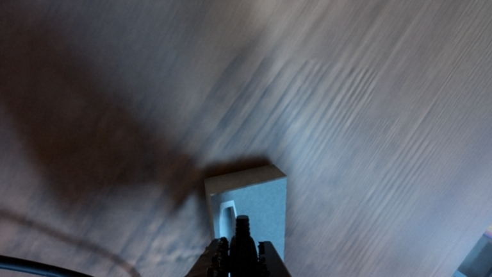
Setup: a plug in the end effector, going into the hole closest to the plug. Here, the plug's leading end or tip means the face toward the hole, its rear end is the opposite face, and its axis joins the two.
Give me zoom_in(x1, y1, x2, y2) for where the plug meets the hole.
zoom_in(160, 127, 310, 277)
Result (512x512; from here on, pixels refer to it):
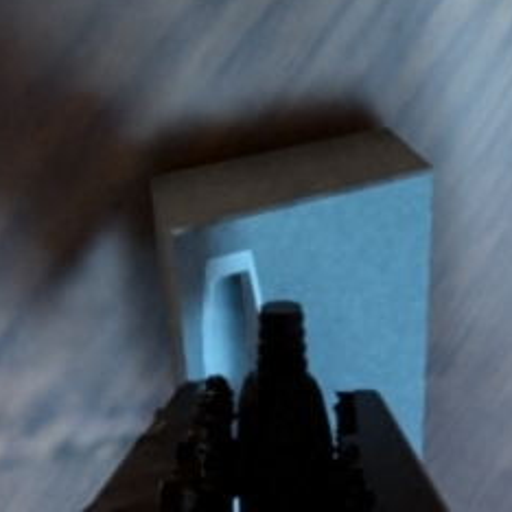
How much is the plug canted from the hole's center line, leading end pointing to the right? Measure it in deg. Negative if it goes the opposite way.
-6
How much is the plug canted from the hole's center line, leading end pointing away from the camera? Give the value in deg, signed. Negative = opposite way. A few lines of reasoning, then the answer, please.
If it were straight, the plug would be seen about 51° from end-on
It's seen about 32° from end-on
Its rear end leans 51 - 32 = 19° nearer to the camera, so its leading end points further from the camera
Final answer: 19
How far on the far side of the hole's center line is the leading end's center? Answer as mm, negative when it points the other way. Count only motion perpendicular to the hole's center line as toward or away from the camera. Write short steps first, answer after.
Leading end at x=263, y=459, hole at x=238, y=391
Gap along the axis ≈ 18.7 mm
Pushed straight in, it lands at x=223, y=358
Its miss has a component of 35.9 px nearer to the camera
Scale that way ≈ 4.87 px/mm
Offset = 35.9 / 4.87 = 7.4 mm
Final answer: -7.4
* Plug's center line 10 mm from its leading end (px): x=290, y=501
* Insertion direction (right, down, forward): [-0.36, -0.31, 0.88]
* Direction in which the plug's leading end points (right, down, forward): [-0.34, 0.05, 0.94]
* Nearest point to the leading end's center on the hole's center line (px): x=279, y=494
